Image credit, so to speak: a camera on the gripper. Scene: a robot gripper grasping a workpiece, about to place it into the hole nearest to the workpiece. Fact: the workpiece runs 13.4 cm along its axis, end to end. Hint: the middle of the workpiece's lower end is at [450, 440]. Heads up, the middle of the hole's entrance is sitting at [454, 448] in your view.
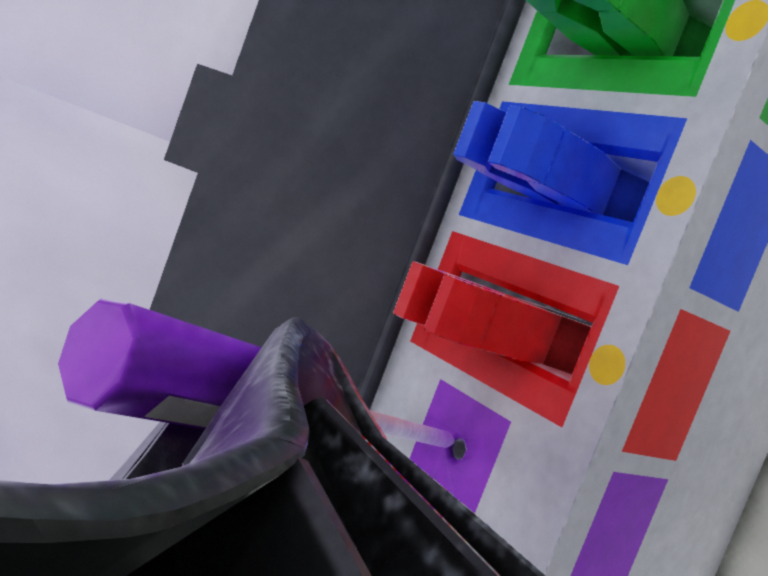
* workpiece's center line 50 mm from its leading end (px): [369, 420]
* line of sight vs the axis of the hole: 44°
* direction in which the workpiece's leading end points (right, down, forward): [0.49, 0.28, 0.82]
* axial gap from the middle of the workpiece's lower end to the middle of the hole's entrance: 4 mm
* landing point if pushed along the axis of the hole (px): [459, 442]

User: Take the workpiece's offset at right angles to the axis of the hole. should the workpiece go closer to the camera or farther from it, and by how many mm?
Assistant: farther from the camera, 2 mm

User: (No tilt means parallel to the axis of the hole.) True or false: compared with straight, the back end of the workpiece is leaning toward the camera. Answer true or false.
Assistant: true

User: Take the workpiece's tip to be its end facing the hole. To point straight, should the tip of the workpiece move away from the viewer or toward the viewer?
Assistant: toward

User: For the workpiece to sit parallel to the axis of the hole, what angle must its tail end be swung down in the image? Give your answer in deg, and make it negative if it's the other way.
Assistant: 2

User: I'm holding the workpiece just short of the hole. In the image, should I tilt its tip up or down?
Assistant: Up
